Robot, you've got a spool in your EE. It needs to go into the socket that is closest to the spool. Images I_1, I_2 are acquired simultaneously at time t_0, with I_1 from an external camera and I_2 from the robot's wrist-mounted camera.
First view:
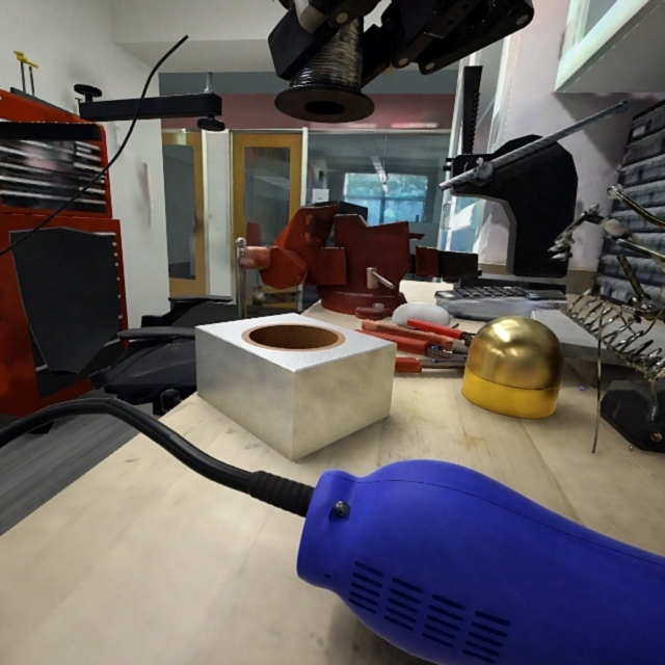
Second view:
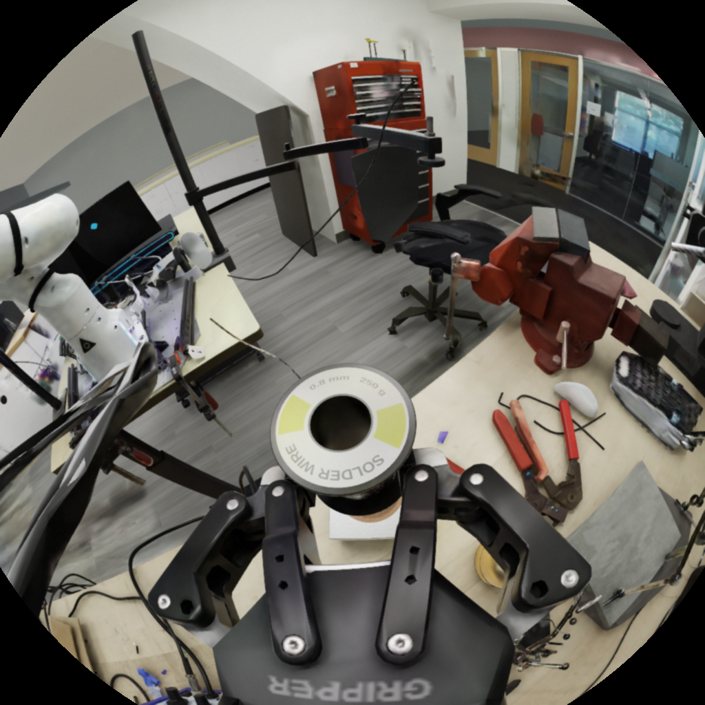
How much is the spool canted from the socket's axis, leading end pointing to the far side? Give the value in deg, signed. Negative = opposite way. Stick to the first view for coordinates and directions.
-2
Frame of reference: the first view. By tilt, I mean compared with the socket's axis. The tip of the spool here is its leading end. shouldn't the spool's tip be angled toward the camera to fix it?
no
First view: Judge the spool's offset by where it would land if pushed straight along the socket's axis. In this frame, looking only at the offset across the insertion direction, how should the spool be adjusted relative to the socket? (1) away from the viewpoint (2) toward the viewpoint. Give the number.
1
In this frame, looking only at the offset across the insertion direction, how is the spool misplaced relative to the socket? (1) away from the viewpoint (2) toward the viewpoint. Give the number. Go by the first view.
2
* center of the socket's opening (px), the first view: [294, 335]
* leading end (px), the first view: [324, 108]
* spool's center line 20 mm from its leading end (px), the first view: [326, 67]
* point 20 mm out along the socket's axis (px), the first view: [295, 305]
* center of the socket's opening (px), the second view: [370, 489]
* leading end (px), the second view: [359, 466]
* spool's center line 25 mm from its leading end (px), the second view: [353, 450]
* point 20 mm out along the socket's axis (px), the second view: [368, 485]
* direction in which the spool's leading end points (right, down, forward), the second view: [0.14, 0.64, 0.76]
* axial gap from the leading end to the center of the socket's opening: 132.2 mm
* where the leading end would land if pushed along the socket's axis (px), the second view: [376, 501]
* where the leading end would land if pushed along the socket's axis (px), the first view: [313, 338]
